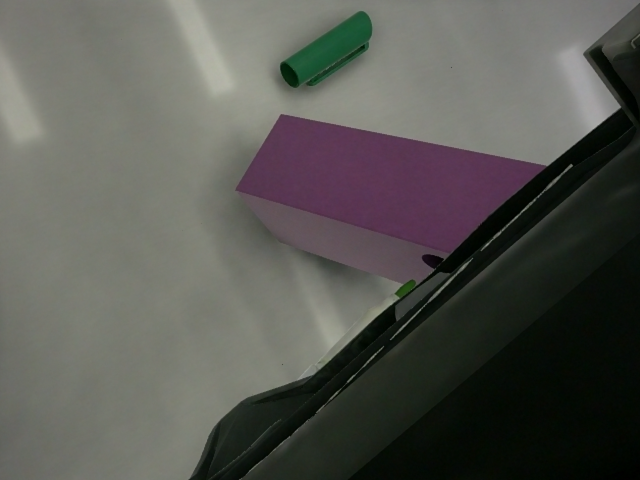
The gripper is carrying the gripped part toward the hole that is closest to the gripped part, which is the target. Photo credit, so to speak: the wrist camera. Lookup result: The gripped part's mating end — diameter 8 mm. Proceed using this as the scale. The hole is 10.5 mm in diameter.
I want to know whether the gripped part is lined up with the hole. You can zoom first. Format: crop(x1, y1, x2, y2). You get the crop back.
crop(360, 220, 470, 330)
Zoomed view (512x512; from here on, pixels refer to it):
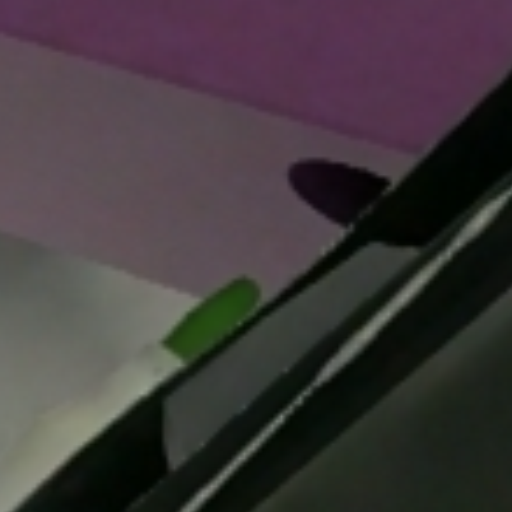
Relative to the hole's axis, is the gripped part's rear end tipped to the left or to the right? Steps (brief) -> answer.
Leading end at (254, 281)
10 mm back along its center line: (144, 401)
If it were straight, that would be at (185, 429)
The difference has a component of 49.5 px to the left
At about 17.35 px/mm, that's 49.5 / 17.35 = 2.9 mm
Its rear end leans asin(2.9 / 10) = 17° that way, so its leading end points to the right
=> left
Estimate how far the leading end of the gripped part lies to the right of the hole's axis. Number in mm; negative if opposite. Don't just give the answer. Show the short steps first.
Leading end at (254, 281), hole at (370, 206)
Gap along the axis ≈ 5.8 mm
Pushed straight in, it lands at (292, 198)
Its miss has a component of 74.6 px to the left
Scale that way ≈ 17.2 px/mm
Offset = 74.6 / 17.2 = 4.3 mm
=> -4.3
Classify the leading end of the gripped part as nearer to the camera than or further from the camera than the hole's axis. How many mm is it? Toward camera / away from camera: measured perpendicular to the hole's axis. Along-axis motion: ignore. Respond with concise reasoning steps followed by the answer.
Leading end at (254, 281), hole at (370, 206)
Gap along the axis ≈ 5.8 mm
Pushed straight in, it lands at (292, 198)
Its miss has a component of 24.5 px further from the camera
Scale that way ≈ 5.83 px/mm
Offset = 24.5 / 5.83 = 4.2 mm
=> 4.2 mm further
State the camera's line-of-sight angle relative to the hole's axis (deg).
70
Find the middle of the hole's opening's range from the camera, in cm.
15.5 cm
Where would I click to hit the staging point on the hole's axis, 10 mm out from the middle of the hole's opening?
(303, 356)
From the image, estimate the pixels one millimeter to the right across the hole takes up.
17.5
